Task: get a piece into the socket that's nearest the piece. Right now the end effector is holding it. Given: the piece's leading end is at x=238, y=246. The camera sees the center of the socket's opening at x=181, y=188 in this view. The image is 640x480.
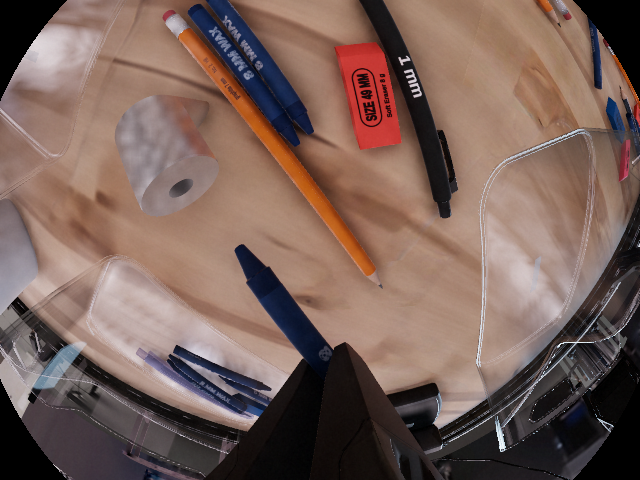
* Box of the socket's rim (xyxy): [168, 178, 193, 197]
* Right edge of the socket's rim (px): x=193, y=180
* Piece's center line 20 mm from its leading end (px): x=280, y=306
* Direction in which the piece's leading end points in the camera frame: [-0.58, -0.82, -0.02]
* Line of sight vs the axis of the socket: 61 degrees
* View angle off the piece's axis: 81 degrees
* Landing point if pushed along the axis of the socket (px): x=192, y=173
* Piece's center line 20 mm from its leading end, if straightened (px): x=281, y=306
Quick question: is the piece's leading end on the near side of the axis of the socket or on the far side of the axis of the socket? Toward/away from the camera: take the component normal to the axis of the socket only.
Near side
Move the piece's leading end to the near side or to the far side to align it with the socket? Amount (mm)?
3.9 mm to the far side
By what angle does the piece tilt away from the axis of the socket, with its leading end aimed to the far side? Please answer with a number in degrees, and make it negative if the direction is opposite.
-1
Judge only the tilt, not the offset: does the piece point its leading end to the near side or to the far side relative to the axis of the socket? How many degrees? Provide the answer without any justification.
1 degree to the near side
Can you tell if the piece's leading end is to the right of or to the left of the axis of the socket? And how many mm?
5.3 mm right
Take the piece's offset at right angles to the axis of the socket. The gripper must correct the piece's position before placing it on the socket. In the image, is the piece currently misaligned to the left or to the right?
To the right
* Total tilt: 2 degrees
